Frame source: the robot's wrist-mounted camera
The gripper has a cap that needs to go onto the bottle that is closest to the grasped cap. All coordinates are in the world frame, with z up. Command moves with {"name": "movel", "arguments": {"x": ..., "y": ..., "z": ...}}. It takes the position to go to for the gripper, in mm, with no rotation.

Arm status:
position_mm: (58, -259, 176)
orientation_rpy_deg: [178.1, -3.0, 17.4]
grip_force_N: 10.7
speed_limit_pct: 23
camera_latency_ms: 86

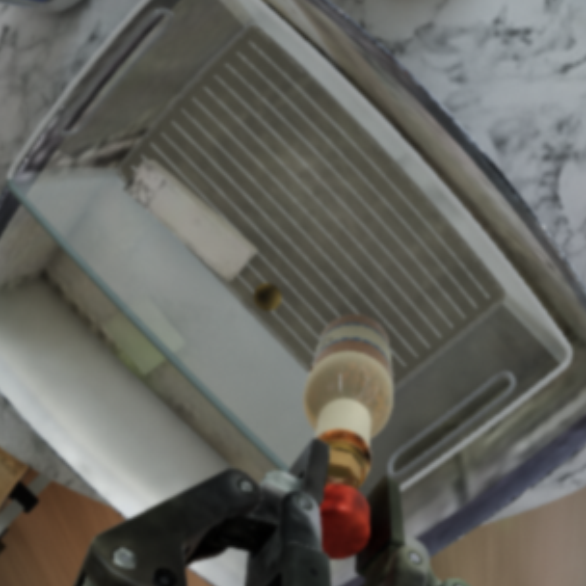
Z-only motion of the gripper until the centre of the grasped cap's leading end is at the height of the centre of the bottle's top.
{"name": "movel", "arguments": {"x": 58, "y": -259, "z": 164}}
